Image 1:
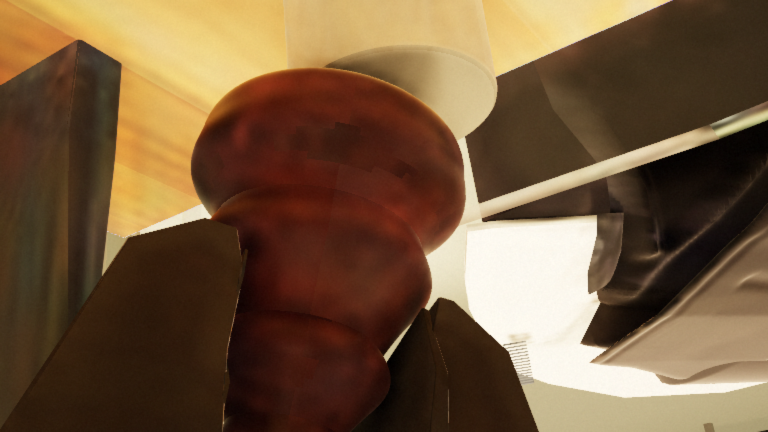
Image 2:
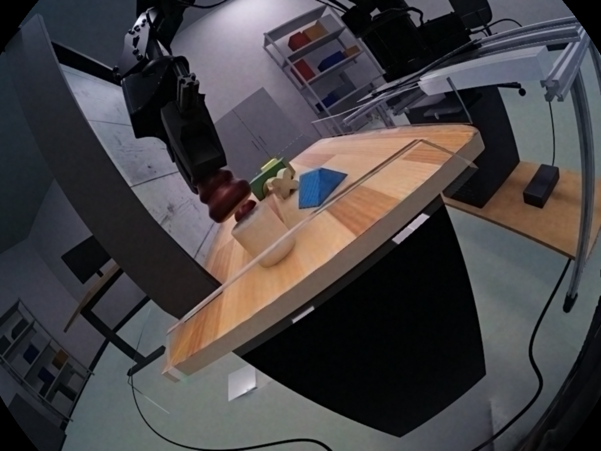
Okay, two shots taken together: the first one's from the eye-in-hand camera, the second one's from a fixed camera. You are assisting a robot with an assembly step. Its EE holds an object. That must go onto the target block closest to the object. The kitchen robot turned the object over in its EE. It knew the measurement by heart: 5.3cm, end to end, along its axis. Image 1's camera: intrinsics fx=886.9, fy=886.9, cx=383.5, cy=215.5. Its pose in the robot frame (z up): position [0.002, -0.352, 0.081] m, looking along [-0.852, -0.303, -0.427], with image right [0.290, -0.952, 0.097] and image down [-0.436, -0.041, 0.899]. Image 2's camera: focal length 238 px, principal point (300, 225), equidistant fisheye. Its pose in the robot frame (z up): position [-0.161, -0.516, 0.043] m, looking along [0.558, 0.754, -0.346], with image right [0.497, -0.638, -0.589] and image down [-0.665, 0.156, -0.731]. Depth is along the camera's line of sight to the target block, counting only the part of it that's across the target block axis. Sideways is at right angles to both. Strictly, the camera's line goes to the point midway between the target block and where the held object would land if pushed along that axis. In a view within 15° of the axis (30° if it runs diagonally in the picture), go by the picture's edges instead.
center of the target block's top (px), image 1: (394, 110)
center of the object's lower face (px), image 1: (337, 138)
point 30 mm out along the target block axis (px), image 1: (419, 318)
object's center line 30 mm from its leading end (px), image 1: (296, 358)
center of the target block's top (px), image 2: (247, 217)
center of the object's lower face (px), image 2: (237, 208)
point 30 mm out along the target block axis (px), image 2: (215, 179)
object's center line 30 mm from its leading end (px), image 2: (205, 176)
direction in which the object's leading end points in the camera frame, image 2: [0.71, 0.70, 0.13]
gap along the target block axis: 7.3 mm
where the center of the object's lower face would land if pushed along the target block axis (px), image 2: (244, 216)
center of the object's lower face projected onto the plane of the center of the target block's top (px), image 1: (333, 89)

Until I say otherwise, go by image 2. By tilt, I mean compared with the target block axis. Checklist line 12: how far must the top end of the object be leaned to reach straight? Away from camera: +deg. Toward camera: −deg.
-13°

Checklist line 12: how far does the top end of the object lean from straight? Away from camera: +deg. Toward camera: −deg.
13°

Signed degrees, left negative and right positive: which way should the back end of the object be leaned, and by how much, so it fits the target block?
+4°

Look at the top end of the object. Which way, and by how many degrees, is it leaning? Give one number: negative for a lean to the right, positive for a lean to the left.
+4°

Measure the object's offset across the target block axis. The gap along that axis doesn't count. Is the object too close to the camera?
No.

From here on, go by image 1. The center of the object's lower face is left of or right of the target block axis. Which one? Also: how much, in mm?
left, 7.8 mm
